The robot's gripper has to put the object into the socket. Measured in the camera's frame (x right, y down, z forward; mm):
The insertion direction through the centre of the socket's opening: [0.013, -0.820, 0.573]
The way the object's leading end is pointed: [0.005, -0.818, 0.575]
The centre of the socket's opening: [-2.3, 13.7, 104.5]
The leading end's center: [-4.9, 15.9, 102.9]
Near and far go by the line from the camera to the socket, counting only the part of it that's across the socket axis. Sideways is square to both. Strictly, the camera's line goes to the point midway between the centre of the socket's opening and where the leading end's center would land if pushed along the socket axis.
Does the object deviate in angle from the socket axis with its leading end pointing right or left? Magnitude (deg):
0 degrees
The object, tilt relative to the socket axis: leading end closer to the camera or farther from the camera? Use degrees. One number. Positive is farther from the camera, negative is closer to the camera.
0
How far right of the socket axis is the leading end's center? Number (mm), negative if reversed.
-3
